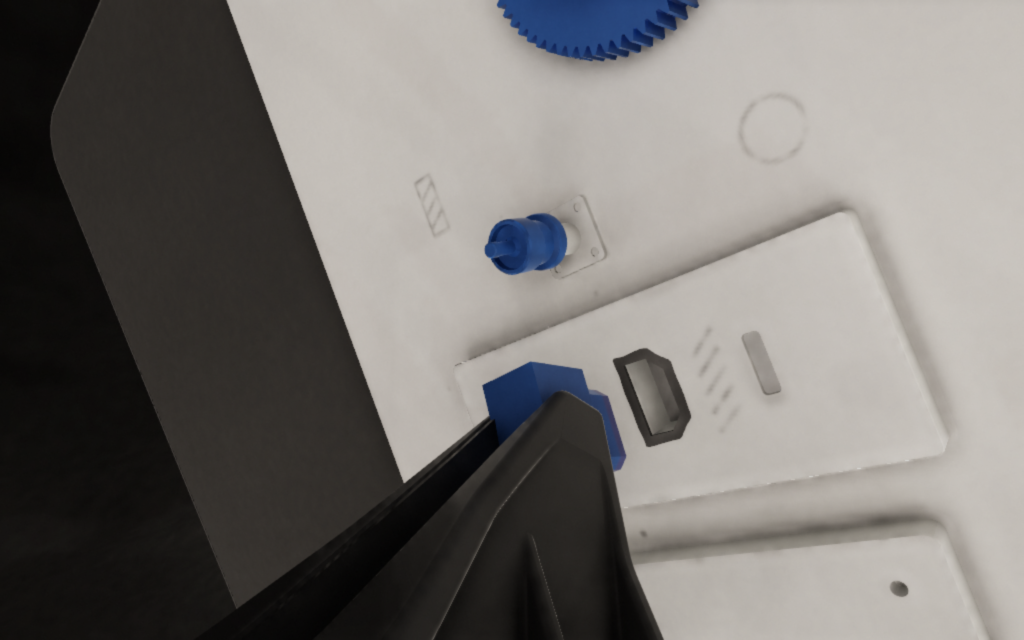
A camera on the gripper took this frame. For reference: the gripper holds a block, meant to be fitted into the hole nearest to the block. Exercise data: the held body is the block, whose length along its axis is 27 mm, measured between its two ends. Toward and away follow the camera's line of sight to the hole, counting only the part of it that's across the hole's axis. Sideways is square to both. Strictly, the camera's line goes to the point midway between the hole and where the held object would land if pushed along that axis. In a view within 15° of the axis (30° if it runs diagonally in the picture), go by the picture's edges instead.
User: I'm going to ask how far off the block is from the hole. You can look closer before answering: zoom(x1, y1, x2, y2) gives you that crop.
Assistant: zoom(540, 290, 750, 500)
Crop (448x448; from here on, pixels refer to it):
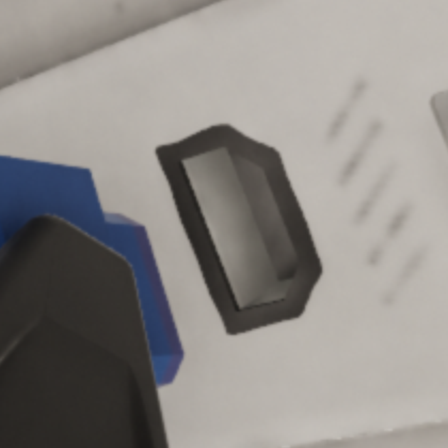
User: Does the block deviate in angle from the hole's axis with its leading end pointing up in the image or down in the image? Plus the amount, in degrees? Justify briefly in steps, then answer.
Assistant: Leading end at (130, 302)
10 mm back along its center line: (72, 301)
If it were straight, that would be at (74, 337)
The difference has a component of 32.1 px up in the image
At about 11.39 px/mm, that's 32.1 / 11.39 = 2.8 mm
Its tail end leans asin(2.8 / 10) = 16° that way, so its leading end points down in the image
=> Down, 16 deg
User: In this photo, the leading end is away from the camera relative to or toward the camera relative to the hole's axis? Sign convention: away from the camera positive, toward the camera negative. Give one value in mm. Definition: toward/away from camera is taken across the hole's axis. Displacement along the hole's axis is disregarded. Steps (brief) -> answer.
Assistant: Leading end at (130, 302), hole at (243, 226)
Gap along the axis ≈ 31.7 mm
Pushed straight in, it lands at (272, 214)
Its miss has a component of 31.0 px toward the camera
Scale that way ≈ 7.74 px/mm
Offset = 31.0 / 7.74 = 4.0 mm
=> -4.0
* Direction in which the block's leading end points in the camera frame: [0.62, 0.14, 0.77]
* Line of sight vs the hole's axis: 31 deg
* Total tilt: 19 deg
